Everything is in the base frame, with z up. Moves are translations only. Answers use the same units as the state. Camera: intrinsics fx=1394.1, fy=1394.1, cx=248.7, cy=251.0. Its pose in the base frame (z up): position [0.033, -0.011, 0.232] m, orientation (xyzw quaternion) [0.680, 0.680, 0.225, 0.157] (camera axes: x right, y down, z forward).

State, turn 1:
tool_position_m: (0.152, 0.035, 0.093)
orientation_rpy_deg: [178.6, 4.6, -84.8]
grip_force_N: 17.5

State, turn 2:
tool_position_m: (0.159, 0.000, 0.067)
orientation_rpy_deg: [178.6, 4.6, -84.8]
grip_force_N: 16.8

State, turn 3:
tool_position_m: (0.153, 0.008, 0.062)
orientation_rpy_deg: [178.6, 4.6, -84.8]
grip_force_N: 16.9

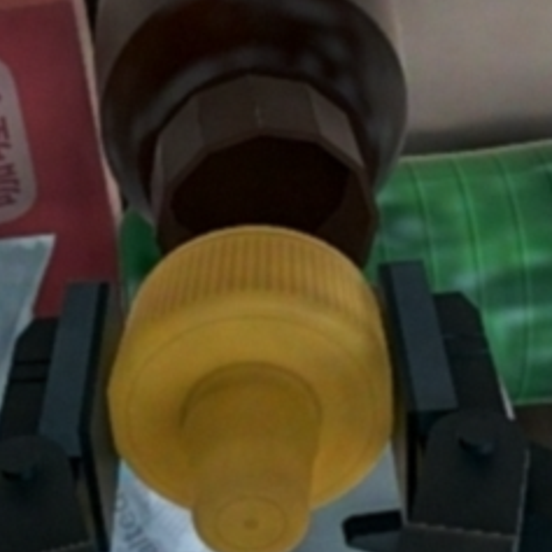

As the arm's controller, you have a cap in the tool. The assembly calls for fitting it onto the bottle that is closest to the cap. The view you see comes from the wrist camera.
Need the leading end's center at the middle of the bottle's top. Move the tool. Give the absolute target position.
(0.141, 0.011, 0.051)
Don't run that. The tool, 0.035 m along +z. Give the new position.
(0.153, 0.008, 0.097)
